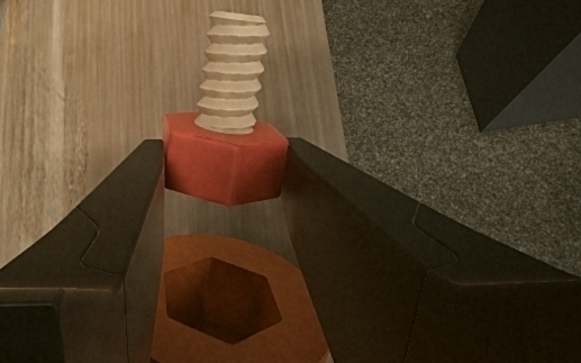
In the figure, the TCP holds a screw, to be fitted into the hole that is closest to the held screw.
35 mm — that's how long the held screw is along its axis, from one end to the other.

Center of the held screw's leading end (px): (216, 181)
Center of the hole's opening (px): (220, 295)
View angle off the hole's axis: 53°
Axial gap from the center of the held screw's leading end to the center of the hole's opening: 37.9 mm
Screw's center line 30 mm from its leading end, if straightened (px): (236, 42)
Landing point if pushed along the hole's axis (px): (194, 327)
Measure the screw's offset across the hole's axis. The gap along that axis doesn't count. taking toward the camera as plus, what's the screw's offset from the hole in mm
+13.2 mm
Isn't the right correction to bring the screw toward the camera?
No
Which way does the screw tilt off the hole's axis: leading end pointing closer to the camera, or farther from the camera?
Closer
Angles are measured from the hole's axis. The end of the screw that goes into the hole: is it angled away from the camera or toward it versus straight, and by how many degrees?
Toward the camera, 6°
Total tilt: 6°
